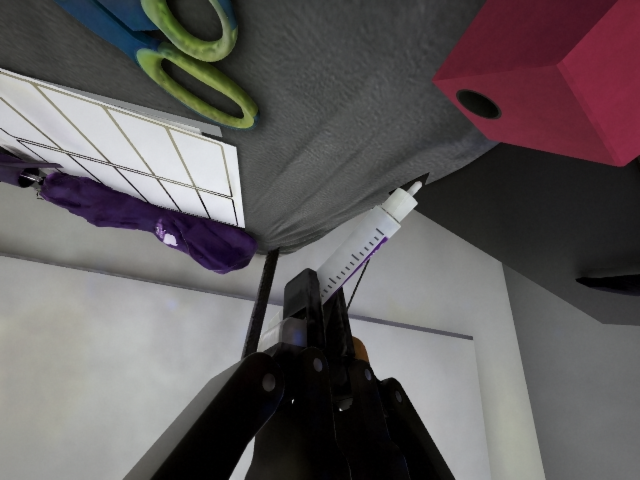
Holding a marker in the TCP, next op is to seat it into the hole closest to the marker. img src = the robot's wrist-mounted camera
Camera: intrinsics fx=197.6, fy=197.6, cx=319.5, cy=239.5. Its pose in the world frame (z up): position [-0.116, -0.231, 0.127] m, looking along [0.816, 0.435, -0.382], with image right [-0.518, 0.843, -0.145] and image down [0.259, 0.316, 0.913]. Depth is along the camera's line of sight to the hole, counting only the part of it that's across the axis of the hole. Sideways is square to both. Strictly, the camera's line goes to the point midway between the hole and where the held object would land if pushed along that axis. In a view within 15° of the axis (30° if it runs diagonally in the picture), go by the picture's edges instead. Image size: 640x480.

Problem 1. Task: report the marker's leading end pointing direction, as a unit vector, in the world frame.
[-0.72, 0.20, -0.66]
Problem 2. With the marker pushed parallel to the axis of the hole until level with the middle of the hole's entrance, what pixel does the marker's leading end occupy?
(484, 108)
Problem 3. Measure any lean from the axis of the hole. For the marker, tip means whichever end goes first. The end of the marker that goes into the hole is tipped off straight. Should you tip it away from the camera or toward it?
toward
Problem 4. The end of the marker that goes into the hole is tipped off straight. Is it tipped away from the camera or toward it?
away
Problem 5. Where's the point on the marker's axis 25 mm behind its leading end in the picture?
(380, 224)
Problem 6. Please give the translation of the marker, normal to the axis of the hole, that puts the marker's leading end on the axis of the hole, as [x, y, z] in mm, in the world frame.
[1.1, -1.8, -1.6]
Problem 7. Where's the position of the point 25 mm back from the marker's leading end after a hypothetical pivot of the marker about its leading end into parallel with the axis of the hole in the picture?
(383, 225)
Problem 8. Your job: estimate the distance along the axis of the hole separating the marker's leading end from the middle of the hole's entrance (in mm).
31.6 mm
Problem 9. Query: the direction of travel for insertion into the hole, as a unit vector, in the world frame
[-0.83, 0.00, -0.56]
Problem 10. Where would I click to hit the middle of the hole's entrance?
(477, 104)
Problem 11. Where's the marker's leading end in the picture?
(420, 182)
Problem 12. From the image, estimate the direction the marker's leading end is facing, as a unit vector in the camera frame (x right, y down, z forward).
[0.64, -0.73, -0.25]
